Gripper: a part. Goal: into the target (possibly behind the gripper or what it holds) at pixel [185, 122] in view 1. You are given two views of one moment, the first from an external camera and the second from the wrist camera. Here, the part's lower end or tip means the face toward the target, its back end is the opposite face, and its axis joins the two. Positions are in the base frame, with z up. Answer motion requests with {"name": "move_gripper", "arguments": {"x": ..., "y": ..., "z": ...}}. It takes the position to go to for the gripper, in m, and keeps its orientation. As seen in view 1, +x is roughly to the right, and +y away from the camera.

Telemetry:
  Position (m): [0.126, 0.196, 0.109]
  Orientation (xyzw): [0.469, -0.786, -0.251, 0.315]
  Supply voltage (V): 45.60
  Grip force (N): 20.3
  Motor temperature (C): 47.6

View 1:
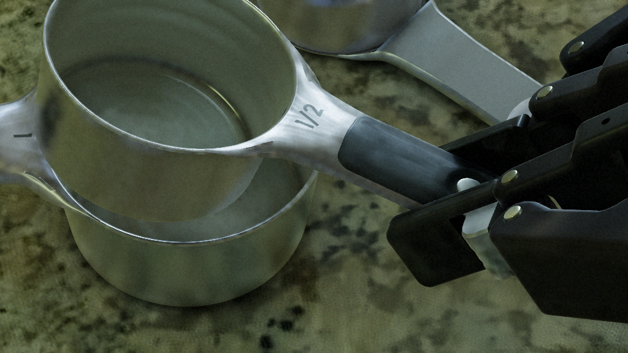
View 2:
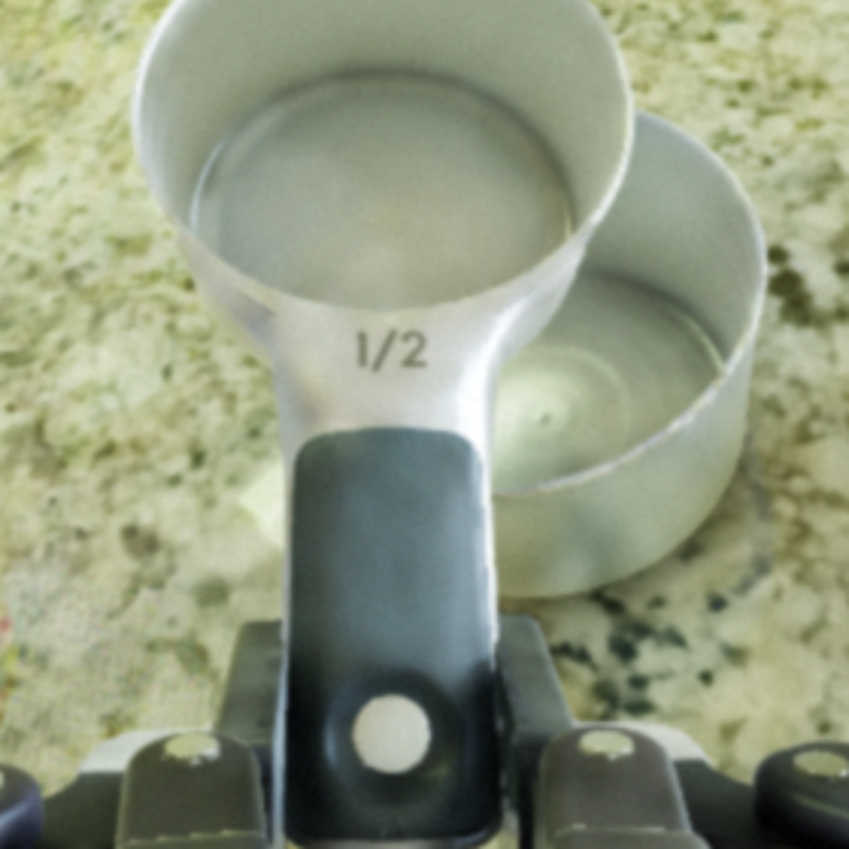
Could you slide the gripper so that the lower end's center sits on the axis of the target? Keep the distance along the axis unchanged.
{"name": "move_gripper", "arguments": {"x": 0.137, "y": 0.211, "z": 0.109}}

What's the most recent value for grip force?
20.3 N
